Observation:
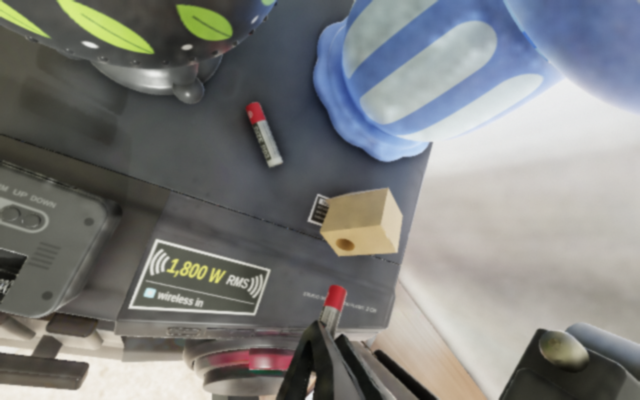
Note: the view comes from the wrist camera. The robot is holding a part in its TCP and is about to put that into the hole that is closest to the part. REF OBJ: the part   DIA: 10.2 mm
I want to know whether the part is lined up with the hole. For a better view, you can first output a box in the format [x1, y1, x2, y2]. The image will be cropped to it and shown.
[300, 220, 420, 340]
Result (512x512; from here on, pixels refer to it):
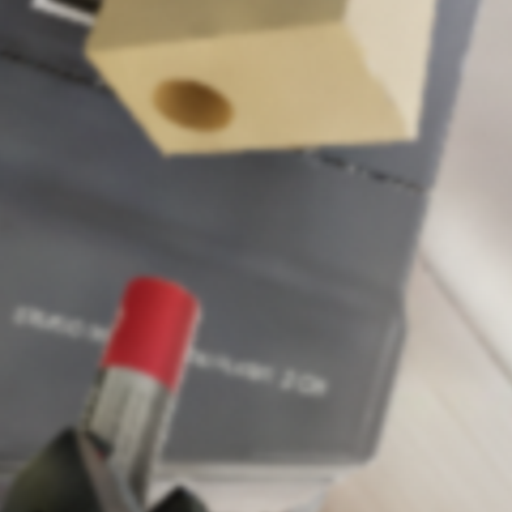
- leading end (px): (166, 287)
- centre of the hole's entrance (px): (192, 105)
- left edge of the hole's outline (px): (151, 93)
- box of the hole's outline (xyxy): [151, 79, 234, 131]
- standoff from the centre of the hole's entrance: 28 mm
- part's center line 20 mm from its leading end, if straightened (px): (124, 434)
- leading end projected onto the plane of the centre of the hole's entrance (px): (215, 115)

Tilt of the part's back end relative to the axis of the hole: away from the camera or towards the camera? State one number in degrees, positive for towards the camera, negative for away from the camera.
-1

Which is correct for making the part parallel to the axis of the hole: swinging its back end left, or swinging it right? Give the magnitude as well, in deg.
right, 1°
